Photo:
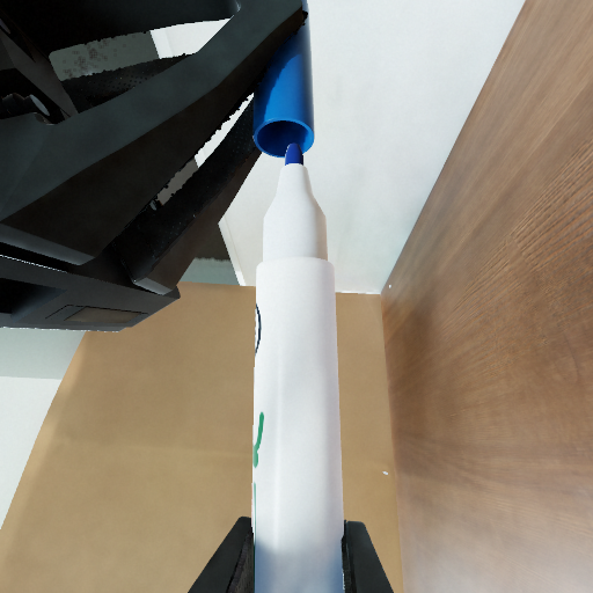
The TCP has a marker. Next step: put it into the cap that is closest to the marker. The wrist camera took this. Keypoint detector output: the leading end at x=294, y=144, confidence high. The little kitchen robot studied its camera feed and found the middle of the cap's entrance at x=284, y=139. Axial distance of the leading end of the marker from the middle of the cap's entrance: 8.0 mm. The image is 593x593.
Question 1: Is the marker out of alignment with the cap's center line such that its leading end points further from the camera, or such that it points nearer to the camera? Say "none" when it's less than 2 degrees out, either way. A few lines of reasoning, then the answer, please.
Leading end at x=294, y=144
50 mm back along its center line: x=296, y=384
If it were straight, that would be at x=298, y=383
The difference has a component of 0.8 px nearer to the camera
At about 0.72 px/mm, that's 0.8 / 0.72 = 1.1 mm
Its tail end leans asin(1.1 / 50) = 1° that way, so its leading end points further from the camera
Final answer: none
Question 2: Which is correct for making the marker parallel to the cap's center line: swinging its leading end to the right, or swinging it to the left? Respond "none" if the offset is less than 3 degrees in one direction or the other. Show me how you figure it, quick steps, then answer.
Leading end at x=294, y=144
50 mm back along its center line: x=296, y=384
If it were straight, that would be at x=298, y=383
The difference has a component of 1.9 px to the left
At about 5.29 px/mm, that's 1.9 / 5.29 = 0.4 mm
Its tail end leans asin(0.4 / 50) = 0° that way
Final answer: none
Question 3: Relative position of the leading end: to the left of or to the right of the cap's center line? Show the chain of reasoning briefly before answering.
Leading end at x=294, y=144, cap at x=284, y=139
Gap along the axis ≈ 8.0 mm
Pushed straight in, it lands at x=293, y=110
Its miss has a component of 9.8 px to the right
Scale that way ≈ 4.25 px/mm
Offset = 9.8 / 4.25 = 2.3 mm
Final answer: Right
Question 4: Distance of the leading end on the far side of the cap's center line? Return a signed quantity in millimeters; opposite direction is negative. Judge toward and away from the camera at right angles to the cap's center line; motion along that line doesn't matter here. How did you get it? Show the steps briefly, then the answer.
Leading end at x=294, y=144, cap at x=284, y=139
Gap along the axis ≈ 8.0 mm
Pushed straight in, it lands at x=293, y=110
Its miss has a component of 28.9 px nearer to the camera
Scale that way ≈ 3.0 px/mm
Offset = 28.9 / 3.0 = 9.6 mm
Final answer: -9.6
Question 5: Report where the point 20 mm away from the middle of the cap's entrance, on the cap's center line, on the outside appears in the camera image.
x=285, y=215
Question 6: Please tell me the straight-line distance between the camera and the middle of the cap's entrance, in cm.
8.6 cm
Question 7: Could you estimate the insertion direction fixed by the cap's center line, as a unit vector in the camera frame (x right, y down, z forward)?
[-0.02, -0.99, 0.15]
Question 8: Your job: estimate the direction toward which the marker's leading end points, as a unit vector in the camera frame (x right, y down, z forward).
[-0.01, -0.98, 0.17]
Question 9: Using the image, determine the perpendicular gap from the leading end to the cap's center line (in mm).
9.9 mm
